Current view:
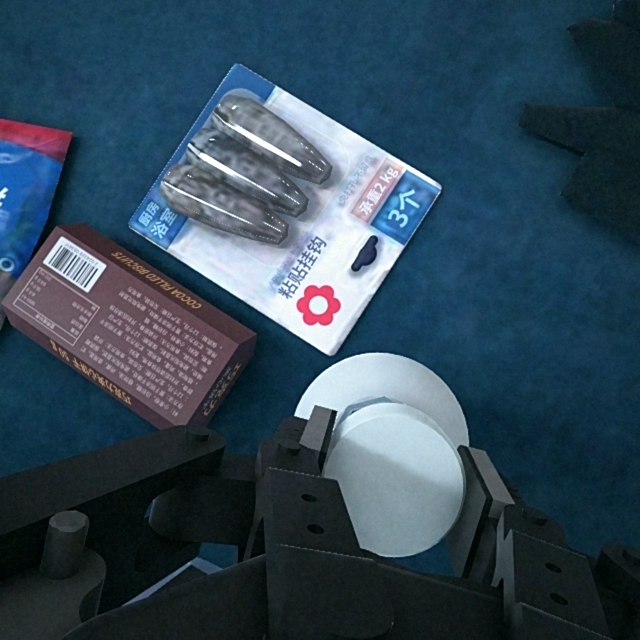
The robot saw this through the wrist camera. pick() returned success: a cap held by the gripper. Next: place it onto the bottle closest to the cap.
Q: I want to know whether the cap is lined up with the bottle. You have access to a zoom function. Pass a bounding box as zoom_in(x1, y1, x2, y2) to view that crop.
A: zoom_in(240, 330, 480, 570)
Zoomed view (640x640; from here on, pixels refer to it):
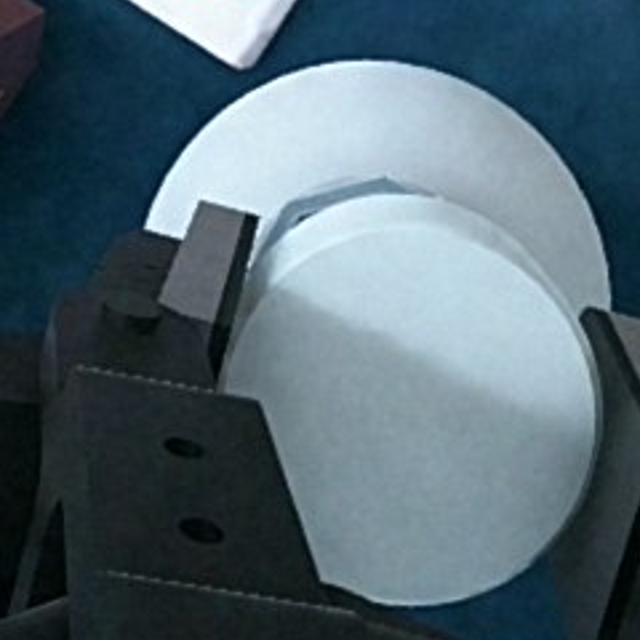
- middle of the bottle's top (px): x=369, y=311
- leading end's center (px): x=398, y=368
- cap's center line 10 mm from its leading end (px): x=403, y=392
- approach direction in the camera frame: [0.10, 0.18, 0.98]
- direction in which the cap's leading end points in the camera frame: [0.07, 0.03, 1.00]
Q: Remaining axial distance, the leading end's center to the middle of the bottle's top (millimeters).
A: Can't tell exactly from nearly end-on: about 4 to 23 mm. A side view would settle it.
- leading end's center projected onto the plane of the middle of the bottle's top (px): x=395, y=359
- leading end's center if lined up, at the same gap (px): x=370, y=315
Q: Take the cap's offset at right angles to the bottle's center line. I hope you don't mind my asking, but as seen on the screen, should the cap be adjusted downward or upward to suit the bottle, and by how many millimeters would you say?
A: Upward, 5 mm
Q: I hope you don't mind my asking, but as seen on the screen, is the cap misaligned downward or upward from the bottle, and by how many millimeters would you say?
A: Downward, 5 mm
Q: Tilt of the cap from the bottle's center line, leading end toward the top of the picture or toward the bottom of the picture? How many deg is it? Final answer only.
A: 8.9° up
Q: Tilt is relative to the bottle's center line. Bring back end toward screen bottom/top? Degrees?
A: Toward screen top, 8.9°
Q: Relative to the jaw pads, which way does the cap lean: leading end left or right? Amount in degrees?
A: 1.0° right
